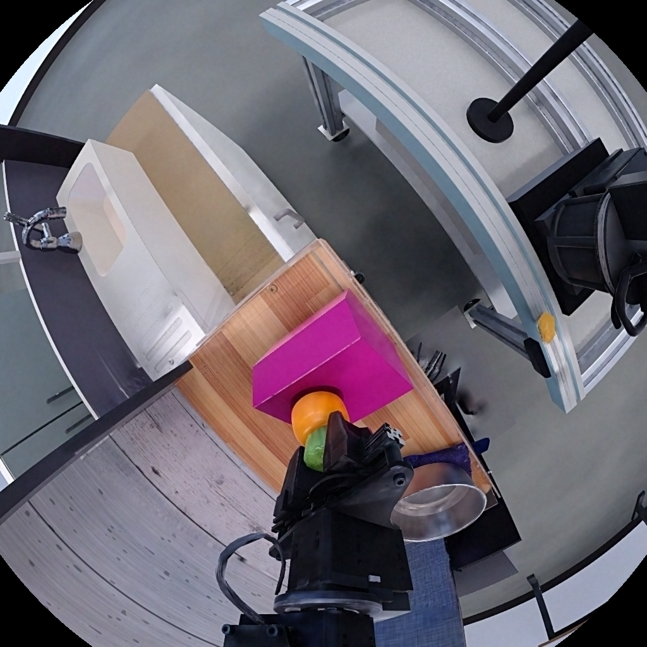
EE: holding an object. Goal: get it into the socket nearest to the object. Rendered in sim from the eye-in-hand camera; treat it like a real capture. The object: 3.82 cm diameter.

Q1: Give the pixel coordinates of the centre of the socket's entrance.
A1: (316, 402)
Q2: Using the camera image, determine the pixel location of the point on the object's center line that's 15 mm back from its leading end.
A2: (321, 426)
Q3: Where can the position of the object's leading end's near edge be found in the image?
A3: (313, 391)
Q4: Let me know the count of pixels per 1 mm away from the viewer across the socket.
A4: 0.8
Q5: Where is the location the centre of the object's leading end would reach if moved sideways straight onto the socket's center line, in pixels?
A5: (318, 410)
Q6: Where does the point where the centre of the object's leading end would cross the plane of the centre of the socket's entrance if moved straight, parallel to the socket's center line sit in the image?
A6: (316, 402)
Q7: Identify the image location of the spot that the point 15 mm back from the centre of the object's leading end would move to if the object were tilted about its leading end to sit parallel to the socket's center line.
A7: (321, 429)
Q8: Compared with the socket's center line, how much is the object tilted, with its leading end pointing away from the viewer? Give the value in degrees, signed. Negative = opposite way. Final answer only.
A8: 15
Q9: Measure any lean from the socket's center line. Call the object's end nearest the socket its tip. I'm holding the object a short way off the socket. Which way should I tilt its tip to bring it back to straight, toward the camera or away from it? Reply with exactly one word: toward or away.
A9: toward
